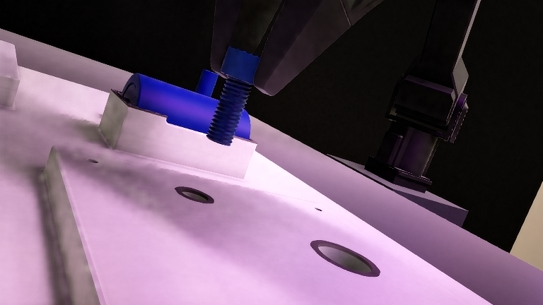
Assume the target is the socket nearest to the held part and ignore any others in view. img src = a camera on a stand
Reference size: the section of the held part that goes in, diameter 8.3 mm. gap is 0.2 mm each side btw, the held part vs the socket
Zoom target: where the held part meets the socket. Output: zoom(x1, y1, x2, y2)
zoom(110, 10, 340, 240)
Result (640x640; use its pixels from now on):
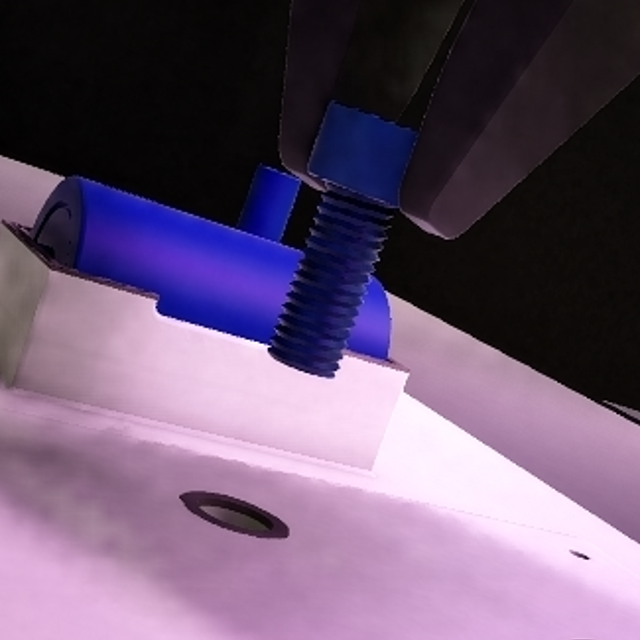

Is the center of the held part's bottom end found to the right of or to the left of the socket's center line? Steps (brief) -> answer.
Leading end at [301, 365], socket at [235, 514]
Gap along the axis ≈ 17.9 mm
Pushed straight in, it lands at [247, 512]
Its miss has a component of 10.4 px to the right
Scale that way ≈ 9.03 px/mm
Offset = 10.4 / 9.03 = 1.2 mm
Final answer: right

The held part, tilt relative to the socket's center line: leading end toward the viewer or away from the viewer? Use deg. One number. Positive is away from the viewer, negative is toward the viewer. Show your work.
If it were straight, the held part would be seen about 82° from end-on
It's seen about 80° from end-on
Its back end leans 82 - 80 = 2° toward the viewer, so its leading end points away from the viewer
Final answer: 2

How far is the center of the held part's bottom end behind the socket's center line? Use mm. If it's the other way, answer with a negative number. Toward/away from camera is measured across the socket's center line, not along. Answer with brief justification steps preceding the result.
Leading end at [301, 365], socket at [235, 514]
Gap along the axis ≈ 17.9 mm
Pushed straight in, it lands at [247, 512]
Its miss has a component of 5.5 px away from the viewer
Scale that way ≈ 2.4 px/mm
Offset = 5.5 / 2.4 = 2.3 mm
Final answer: 2.3

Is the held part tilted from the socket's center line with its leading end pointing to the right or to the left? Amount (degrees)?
0 degrees
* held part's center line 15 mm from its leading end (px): [346, 237]
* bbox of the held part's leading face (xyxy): [265, 351, 336, 379]
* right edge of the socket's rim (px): [273, 527]
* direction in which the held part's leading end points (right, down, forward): [-0.35, 0.92, 0.16]
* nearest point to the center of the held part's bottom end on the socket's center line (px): [290, 364]
